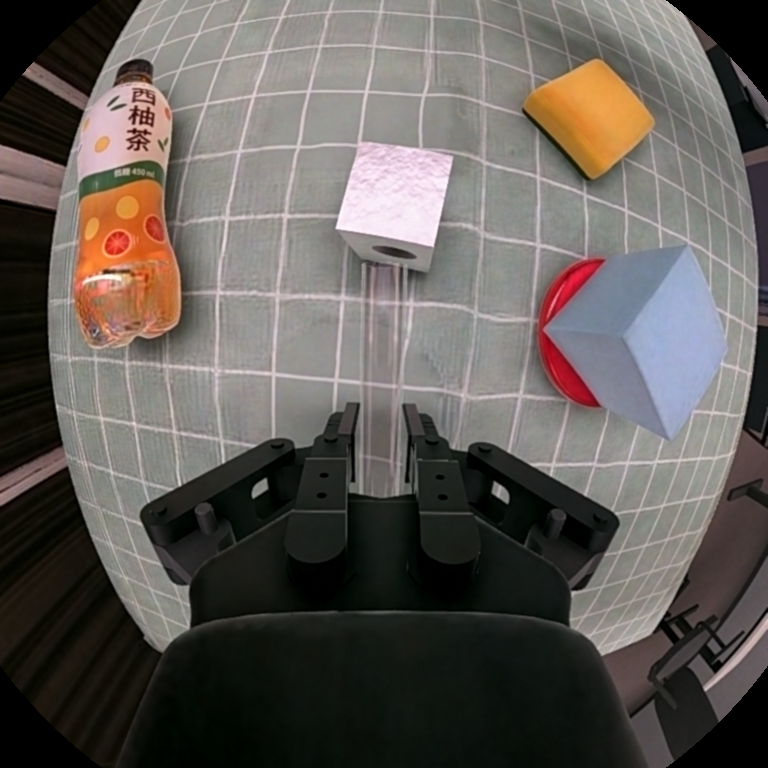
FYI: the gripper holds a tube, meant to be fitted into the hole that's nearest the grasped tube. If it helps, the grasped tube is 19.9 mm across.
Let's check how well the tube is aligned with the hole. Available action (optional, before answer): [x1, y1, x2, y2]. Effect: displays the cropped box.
[260, 170, 500, 410]
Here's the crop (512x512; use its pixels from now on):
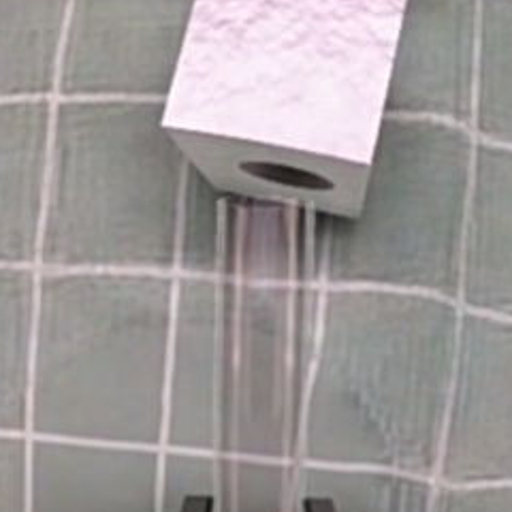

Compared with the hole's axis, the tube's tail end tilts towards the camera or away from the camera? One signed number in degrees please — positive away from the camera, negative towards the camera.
+1

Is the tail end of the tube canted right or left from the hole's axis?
Right

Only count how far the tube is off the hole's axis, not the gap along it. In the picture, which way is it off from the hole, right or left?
left

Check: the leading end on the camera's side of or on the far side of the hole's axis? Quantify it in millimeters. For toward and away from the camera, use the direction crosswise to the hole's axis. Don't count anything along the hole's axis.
Hard to tell from this view: probably between 9.0 mm to the camera's side and 2.0 mm to the far side. A closer look or another angle would help.

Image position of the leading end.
(266, 201)

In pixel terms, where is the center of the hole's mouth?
(286, 176)

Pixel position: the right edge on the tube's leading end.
(314, 203)

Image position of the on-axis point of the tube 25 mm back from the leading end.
(263, 320)

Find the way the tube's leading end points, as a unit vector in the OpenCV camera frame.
[0.03, -0.98, -0.22]

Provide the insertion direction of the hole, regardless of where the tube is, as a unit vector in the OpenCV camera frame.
[0.22, -0.96, -0.19]

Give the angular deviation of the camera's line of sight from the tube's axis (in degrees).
82°

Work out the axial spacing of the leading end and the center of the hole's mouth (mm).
6.7 mm

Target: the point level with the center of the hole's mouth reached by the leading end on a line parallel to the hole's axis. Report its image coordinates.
(273, 171)

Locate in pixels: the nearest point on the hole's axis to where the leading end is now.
(279, 206)
